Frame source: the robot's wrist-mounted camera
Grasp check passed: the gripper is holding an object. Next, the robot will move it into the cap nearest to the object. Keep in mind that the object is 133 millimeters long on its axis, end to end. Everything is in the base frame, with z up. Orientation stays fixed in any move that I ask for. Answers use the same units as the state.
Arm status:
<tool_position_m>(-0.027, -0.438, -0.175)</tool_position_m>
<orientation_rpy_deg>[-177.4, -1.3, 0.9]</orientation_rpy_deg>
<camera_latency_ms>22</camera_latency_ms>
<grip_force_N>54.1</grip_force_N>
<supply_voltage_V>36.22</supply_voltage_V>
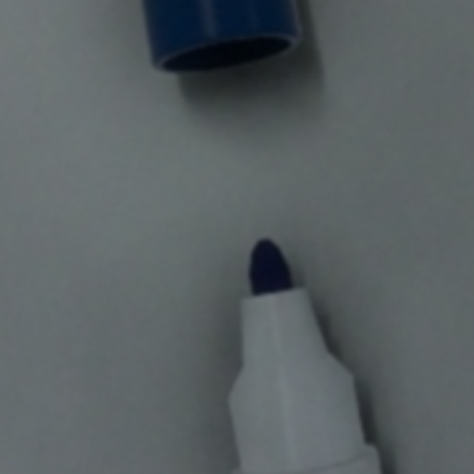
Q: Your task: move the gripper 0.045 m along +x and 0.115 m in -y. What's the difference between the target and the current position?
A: (0.045, -0.115, 0.000)
